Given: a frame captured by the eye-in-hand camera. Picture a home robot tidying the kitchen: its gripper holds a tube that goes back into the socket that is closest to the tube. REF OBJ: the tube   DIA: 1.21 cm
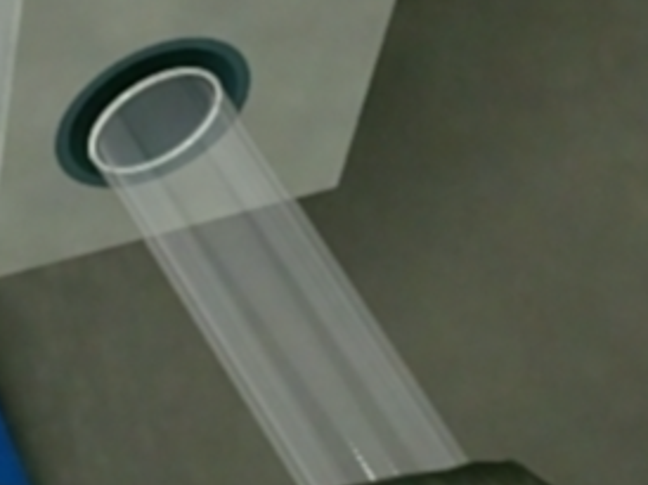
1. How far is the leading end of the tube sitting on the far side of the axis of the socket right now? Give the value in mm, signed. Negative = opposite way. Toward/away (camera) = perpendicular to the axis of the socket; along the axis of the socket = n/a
0
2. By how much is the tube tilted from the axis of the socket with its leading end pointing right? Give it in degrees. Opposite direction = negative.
-2
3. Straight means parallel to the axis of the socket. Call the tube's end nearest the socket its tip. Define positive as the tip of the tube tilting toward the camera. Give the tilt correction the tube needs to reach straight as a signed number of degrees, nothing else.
-3
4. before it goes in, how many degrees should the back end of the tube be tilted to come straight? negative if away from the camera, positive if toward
+3°
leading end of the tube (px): (155, 120)
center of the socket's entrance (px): (154, 114)
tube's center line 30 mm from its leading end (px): (338, 405)
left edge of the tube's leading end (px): (92, 159)
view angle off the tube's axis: 59°
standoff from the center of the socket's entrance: 1 mm
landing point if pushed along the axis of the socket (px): (151, 113)
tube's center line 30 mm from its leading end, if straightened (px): (319, 405)
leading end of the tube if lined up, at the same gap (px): (158, 121)
